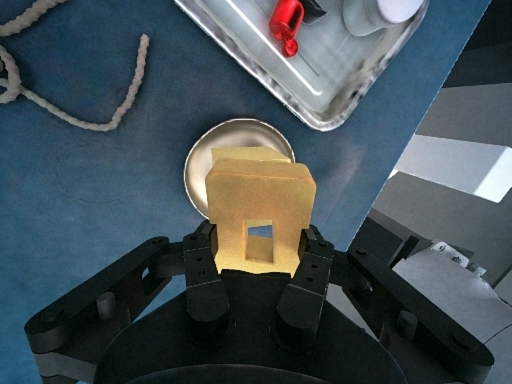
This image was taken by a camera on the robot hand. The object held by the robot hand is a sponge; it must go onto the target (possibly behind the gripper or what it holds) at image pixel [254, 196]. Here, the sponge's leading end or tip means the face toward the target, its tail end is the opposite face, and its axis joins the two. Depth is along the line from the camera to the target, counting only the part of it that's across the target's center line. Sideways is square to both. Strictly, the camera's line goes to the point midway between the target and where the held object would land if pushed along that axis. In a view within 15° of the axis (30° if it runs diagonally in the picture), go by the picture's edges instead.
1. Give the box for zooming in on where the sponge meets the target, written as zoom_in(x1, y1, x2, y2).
zoom_in(160, 120, 340, 300)
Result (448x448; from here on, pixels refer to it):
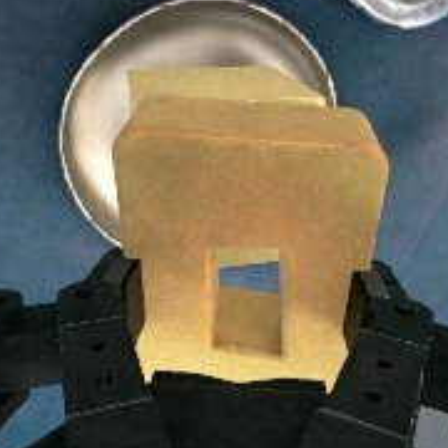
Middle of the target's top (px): (234, 190)
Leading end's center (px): (246, 243)
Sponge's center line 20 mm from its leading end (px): (244, 282)
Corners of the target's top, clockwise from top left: (134, 104), (327, 96), (313, 258), (146, 279)
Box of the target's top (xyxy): [134, 96, 327, 279]
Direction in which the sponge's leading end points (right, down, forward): [0.05, -0.48, 0.88]
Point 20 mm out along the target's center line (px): (247, 213)
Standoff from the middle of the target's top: 27 mm
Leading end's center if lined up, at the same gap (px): (253, 222)
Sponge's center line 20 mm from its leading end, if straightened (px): (263, 276)
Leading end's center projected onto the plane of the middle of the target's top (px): (229, 208)
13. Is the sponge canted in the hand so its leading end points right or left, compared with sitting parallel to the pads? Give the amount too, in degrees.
0°
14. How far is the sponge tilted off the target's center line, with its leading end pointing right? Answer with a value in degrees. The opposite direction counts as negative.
17
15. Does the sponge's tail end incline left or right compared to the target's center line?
Left
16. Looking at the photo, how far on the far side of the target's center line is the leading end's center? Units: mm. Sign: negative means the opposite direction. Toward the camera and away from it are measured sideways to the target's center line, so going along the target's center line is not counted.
6
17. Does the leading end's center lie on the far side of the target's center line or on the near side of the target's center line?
Far side
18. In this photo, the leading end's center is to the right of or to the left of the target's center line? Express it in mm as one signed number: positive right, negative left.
-5
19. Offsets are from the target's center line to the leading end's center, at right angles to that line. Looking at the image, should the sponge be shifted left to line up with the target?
No
